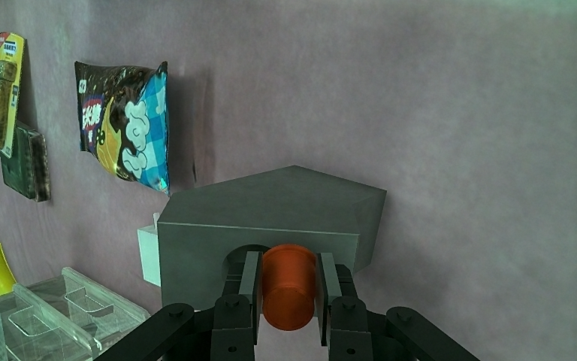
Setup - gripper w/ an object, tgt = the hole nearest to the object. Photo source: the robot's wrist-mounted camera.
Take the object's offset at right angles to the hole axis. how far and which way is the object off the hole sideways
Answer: 16 mm right
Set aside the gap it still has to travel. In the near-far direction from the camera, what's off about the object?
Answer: It's too near the camera.
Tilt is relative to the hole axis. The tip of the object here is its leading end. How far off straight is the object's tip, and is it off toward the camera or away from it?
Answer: 6°, away from the camera
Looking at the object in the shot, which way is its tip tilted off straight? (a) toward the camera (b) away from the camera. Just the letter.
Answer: b
